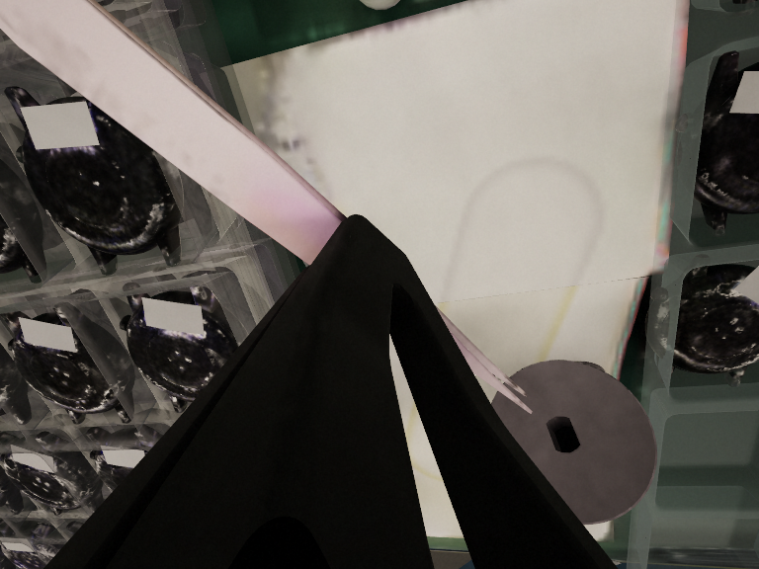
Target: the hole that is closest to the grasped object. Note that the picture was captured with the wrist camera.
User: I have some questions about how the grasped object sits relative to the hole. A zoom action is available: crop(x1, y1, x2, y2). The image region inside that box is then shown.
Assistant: crop(440, 320, 610, 490)
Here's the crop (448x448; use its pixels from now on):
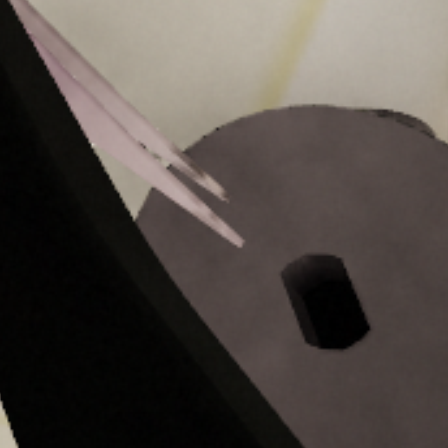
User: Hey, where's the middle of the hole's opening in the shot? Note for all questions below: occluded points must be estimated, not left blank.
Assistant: (324, 301)
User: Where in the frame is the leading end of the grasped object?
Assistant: (232, 219)
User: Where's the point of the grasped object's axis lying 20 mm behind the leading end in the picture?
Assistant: (128, 135)
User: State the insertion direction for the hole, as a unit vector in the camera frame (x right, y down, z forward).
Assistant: [0.48, 0.44, 0.76]
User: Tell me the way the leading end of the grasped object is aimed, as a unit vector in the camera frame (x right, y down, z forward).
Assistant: [0.68, 0.54, 0.50]
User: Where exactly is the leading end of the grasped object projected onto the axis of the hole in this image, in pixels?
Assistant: (303, 276)
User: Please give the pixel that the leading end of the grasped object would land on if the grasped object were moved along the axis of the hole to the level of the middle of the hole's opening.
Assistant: (260, 249)
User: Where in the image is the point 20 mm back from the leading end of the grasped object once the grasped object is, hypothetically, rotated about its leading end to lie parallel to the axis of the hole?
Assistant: (189, 172)
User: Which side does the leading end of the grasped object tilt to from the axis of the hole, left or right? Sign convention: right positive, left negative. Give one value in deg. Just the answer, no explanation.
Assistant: 15
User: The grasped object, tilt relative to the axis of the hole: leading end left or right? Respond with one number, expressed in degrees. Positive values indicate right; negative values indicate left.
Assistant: 15
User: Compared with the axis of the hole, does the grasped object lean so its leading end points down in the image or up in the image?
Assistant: Down
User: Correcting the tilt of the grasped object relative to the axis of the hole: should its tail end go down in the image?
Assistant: Yes
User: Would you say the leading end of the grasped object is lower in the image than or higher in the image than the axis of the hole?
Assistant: Higher
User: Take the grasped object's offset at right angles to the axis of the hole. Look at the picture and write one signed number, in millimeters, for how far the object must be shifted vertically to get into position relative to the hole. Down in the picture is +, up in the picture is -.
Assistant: +6 mm
